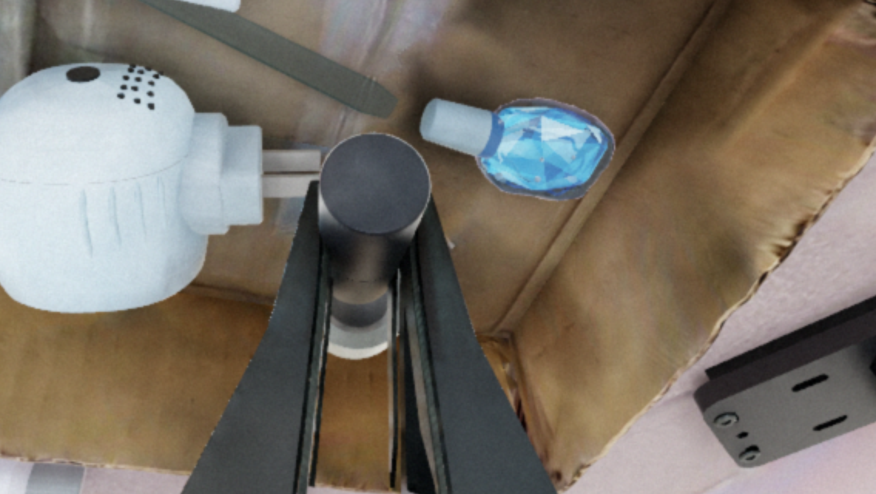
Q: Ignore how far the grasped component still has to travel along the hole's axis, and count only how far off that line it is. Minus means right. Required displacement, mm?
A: -2.2 mm

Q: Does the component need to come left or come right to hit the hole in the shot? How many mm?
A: Right, 2.2 mm

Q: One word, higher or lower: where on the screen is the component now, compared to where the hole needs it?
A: lower
